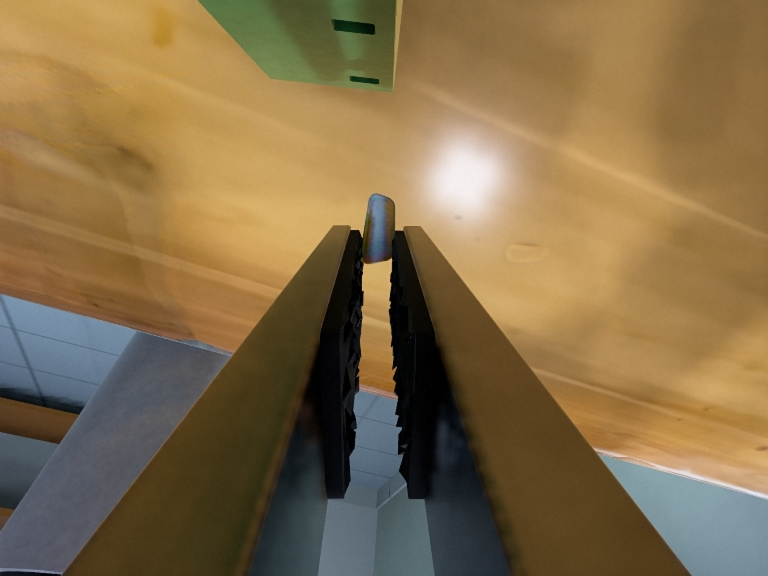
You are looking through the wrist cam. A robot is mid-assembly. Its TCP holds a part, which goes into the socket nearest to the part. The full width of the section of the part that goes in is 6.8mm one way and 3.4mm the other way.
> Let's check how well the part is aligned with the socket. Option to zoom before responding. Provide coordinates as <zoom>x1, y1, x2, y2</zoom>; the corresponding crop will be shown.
<zoom>260, 0, 600, 340</zoom>
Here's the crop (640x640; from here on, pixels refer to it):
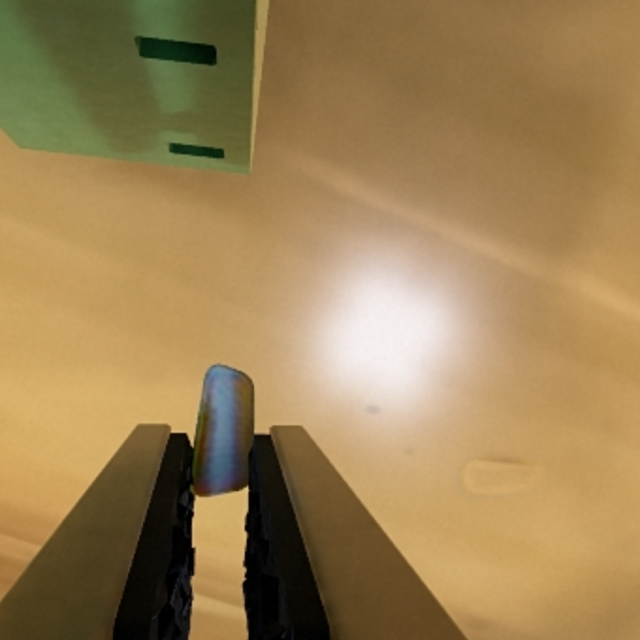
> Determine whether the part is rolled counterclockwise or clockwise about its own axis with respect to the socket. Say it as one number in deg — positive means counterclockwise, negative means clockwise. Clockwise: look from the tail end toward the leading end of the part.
-8
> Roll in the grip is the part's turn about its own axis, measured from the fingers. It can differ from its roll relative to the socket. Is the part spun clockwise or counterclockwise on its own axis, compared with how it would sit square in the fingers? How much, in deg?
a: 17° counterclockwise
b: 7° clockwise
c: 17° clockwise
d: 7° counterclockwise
b
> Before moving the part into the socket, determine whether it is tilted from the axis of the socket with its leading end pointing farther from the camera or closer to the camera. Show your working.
If it were straight, the part would be seen about 88° from end-on
It's seen about 82° from end-on
Its tail end leans 88 - 82 = 6° closer to the camera, so its leading end points farther from the camera
Answer: Farther
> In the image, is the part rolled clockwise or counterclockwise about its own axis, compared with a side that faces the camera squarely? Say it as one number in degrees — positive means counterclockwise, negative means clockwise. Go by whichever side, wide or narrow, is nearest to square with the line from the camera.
-7
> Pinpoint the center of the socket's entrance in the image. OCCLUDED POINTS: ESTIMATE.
[176, 51]
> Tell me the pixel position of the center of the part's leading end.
[229, 365]
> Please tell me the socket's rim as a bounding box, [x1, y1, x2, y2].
[133, 35, 217, 66]
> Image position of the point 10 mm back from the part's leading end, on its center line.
[220, 453]
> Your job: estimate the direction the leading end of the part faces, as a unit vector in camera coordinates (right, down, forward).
[0.11, -0.99, -0.08]
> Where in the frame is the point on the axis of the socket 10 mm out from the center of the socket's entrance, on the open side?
[168, 153]
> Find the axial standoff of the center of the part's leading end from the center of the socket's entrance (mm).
31.4
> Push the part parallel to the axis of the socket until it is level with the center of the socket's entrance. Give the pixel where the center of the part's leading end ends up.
[261, 63]
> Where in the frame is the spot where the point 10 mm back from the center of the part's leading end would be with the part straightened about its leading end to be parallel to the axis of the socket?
[220, 453]
